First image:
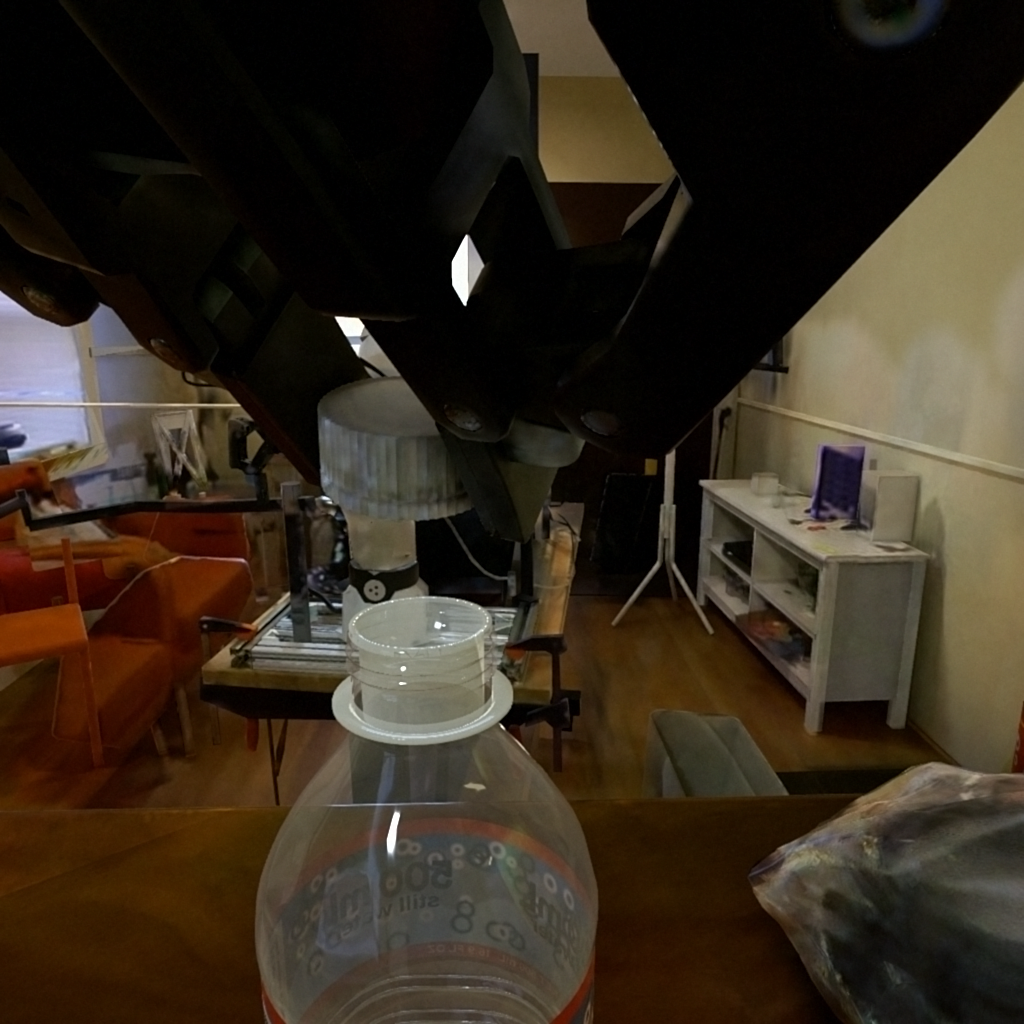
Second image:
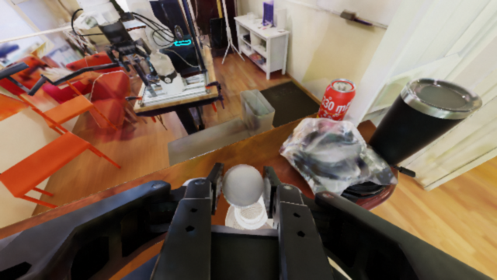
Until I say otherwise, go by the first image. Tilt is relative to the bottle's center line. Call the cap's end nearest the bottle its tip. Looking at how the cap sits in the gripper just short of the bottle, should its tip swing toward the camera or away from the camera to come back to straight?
Its tip should swing 15° toward the camera.
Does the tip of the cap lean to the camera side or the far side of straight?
It leans to the far side, by 15°.
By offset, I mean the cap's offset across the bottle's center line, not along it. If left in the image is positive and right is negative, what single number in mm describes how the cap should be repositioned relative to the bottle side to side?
-1.2 mm
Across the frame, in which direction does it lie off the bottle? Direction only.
left
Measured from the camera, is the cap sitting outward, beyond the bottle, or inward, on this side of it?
Outward
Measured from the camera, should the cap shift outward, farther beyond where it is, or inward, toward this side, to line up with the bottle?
Inward
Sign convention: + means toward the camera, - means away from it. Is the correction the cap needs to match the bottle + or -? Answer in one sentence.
The correction is +.
